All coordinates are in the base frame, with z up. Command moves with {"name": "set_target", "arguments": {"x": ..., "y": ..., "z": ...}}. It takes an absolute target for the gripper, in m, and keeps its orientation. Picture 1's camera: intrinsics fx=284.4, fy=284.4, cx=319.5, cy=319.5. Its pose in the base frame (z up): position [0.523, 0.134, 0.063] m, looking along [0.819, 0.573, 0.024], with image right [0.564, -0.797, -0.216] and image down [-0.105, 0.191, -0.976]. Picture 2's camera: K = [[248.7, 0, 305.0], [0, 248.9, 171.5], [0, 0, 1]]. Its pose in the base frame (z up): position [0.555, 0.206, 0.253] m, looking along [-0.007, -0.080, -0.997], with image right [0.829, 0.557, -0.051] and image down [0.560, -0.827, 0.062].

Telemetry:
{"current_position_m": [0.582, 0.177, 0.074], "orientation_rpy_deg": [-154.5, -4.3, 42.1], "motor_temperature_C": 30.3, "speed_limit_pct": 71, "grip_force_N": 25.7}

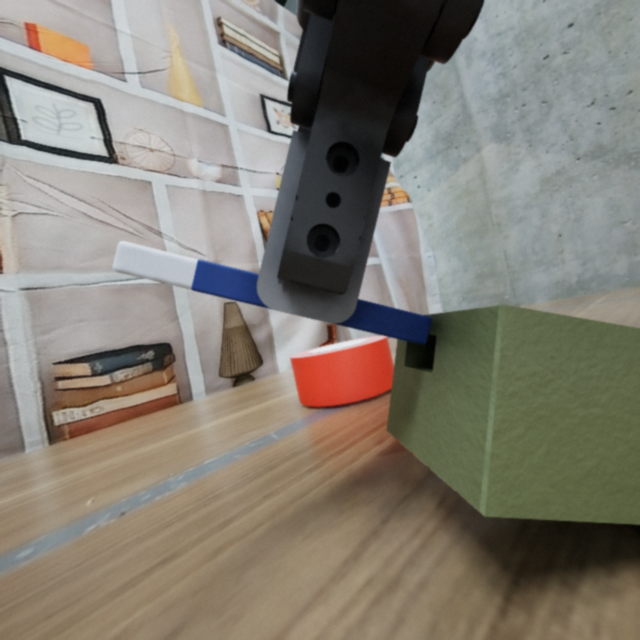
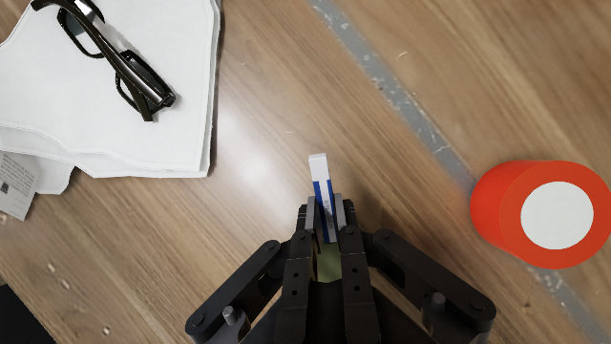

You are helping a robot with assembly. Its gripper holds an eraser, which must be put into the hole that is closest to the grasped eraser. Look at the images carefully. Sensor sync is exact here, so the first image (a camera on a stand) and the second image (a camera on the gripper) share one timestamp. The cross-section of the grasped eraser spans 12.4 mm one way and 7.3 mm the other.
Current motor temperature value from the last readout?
30.3 C
